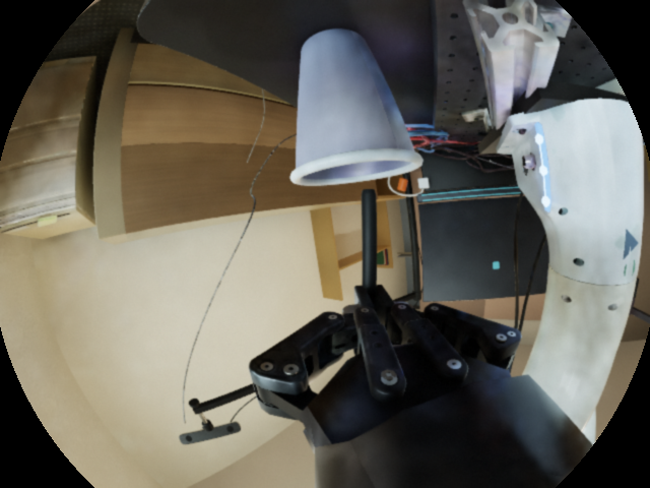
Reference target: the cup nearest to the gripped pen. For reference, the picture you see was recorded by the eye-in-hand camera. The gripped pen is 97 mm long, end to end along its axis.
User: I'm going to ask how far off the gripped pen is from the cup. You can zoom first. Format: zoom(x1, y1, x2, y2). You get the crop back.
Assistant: zoom(270, 0, 530, 260)
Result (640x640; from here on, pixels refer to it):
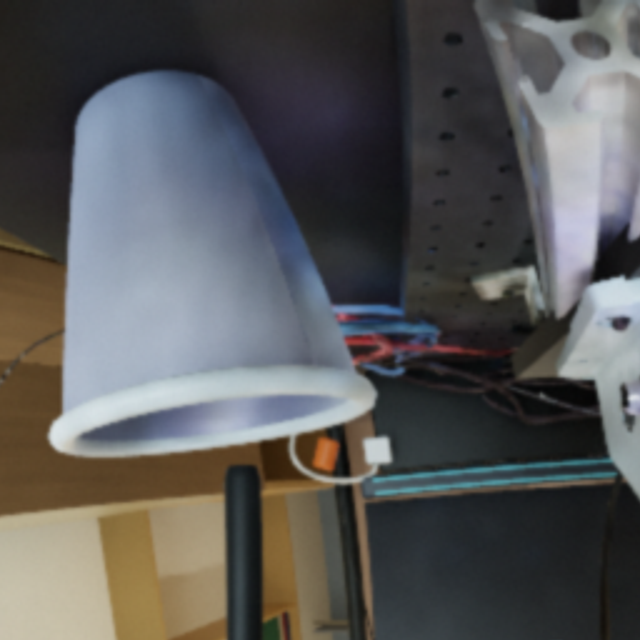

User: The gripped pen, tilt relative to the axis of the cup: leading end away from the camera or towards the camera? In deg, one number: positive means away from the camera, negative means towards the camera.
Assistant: 4

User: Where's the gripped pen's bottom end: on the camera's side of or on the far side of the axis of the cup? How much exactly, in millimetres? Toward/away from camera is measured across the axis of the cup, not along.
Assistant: Unclear from this view: probably between 3 mm to the far side and 23 mm to the far side. I'd look again from closer, or from another side.

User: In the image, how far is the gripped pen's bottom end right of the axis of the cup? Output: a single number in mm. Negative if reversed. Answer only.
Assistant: 6

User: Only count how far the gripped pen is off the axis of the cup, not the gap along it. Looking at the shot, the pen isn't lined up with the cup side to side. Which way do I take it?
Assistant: Left

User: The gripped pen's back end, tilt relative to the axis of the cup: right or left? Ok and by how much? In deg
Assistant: 6° left

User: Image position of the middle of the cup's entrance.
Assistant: (215, 429)

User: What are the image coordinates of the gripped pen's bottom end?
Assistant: (241, 466)

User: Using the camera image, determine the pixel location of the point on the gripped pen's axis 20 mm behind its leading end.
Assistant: (243, 536)

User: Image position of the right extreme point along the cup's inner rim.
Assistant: (357, 413)

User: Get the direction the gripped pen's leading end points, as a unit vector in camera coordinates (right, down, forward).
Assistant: [-0.02, -1.00, -0.08]

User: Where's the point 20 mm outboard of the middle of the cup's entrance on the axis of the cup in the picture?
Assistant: (225, 501)

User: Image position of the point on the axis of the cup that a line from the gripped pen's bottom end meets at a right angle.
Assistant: (220, 467)

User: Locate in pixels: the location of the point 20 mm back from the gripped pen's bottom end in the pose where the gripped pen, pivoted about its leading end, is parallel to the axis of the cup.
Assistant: (251, 535)

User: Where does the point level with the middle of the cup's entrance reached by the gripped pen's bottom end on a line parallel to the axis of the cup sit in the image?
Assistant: (236, 431)
